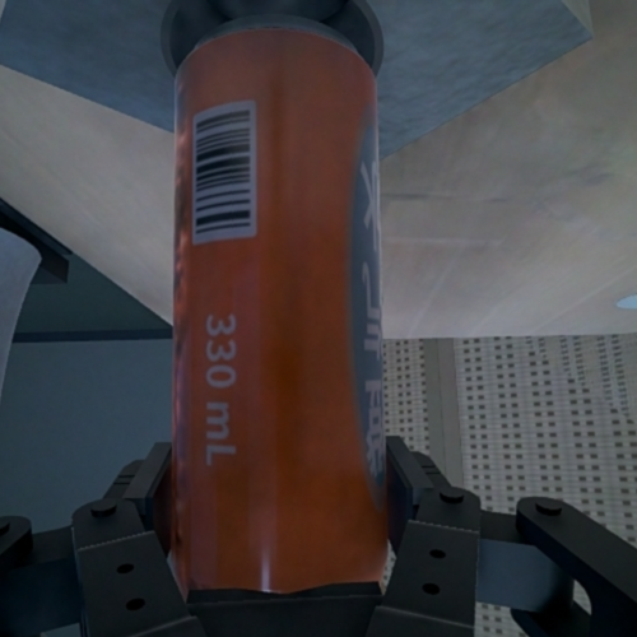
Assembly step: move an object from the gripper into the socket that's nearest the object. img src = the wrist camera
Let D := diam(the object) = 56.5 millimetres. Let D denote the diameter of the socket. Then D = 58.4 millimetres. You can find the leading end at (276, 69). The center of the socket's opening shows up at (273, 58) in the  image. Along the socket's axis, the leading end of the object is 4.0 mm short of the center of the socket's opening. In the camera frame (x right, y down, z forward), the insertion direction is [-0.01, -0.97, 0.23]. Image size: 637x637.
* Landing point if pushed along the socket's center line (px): (276, 57)

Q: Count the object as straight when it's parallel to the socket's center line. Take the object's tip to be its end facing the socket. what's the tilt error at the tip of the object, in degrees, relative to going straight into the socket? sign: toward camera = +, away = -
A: +9°

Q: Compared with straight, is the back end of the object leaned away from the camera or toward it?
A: Away from the camera

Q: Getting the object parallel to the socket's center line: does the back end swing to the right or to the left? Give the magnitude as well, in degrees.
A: 1° left

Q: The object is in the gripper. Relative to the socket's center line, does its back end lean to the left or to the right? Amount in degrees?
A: 1° right
